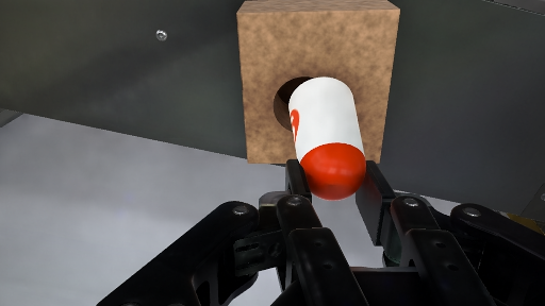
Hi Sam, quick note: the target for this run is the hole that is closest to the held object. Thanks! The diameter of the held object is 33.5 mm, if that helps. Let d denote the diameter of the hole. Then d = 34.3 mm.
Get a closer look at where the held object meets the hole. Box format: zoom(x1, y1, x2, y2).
zoom(200, 10, 440, 250)
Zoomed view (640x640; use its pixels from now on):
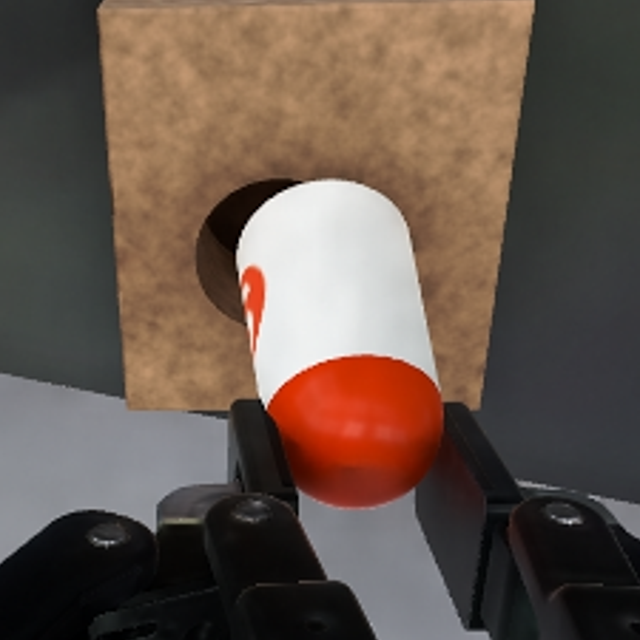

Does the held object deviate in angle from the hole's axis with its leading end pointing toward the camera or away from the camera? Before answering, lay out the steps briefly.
Leading end at (321, 245)
50 mm back along its center line: (355, 434)
If it were straight, that would be at (343, 370)
The difference has a component of 70.7 px away from the camera
At about 5.37 px/mm, that's 70.7 / 5.37 = 13.2 mm
Its rear end leans asin(13.2 / 50) = 15° that way, so its leading end points toward the camera
Final answer: toward

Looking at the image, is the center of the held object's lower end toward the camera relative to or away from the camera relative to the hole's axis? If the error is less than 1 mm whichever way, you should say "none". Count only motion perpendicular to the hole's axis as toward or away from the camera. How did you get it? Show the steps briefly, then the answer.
Leading end at (321, 245), hole at (277, 258)
Gap along the axis ≈ 9.4 mm
Pushed straight in, it lands at (318, 227)
Its miss has a component of 24.6 px toward the camera
Scale that way ≈ 4.49 px/mm
Offset = 24.6 / 4.49 = 5.5 mm
Final answer: toward

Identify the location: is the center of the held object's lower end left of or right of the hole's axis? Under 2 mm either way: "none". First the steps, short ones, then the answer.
Leading end at (321, 245), hole at (277, 258)
Gap along the axis ≈ 9.4 mm
Pushed straight in, it lands at (318, 227)
Its miss has a component of 44.2 px right
Scale that way ≈ 4.88 px/mm
Offset = 44.2 / 4.88 = 9.1 mm
Final answer: right

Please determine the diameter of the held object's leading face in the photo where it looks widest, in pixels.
167 px

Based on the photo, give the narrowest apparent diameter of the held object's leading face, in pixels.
130 px

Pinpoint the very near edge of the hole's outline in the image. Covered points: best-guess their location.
(266, 179)

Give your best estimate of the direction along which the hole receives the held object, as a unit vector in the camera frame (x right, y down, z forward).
[0.04, -0.51, 0.86]

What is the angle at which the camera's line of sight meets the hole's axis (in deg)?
23°

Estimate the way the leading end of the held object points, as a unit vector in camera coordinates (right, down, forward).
[-0.02, -0.71, 0.70]
